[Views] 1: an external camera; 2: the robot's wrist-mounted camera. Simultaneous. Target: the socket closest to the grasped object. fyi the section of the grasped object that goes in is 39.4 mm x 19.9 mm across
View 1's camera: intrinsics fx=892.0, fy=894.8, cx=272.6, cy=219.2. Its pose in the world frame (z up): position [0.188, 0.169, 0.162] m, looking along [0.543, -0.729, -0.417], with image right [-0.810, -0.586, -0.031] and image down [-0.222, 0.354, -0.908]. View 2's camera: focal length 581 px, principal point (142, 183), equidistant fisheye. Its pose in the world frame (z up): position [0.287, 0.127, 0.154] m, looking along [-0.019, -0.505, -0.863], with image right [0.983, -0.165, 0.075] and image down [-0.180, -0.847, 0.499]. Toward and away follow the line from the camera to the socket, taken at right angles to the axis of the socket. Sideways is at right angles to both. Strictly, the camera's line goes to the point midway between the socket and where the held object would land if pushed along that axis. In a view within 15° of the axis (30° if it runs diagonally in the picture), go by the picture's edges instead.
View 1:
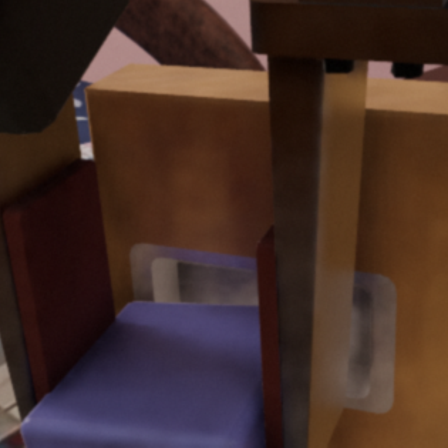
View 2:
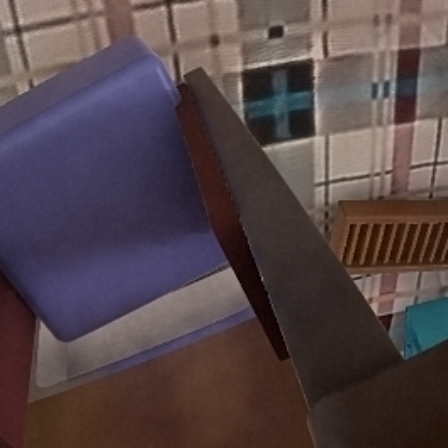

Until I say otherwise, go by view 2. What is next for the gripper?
Twist the grasped object 7° clockwise, as seen from its back end. Shift the grasped object 5.2 mm to the left. Then slide it straight in.

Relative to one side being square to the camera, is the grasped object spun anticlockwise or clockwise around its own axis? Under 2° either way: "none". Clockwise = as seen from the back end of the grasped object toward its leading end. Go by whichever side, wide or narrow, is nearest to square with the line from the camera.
Clockwise

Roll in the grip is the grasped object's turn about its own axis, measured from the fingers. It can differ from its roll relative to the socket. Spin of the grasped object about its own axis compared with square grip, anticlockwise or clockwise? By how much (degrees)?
Anticlockwise, 8°
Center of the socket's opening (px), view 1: (258, 327)
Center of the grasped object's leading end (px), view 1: (227, 344)
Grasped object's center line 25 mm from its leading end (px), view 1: (172, 425)
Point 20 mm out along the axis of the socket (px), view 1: (219, 385)
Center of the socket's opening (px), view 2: (136, 305)
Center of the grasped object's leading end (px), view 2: (147, 273)
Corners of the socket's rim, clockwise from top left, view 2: (41, 303), (229, 222), (258, 303), (35, 390)
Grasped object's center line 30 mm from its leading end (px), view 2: (69, 146)
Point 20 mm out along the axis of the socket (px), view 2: (85, 231)
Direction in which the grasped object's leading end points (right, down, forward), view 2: [0.44, 0.78, 0.45]
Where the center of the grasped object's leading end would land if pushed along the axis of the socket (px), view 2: (157, 289)
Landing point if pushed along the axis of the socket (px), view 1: (236, 332)
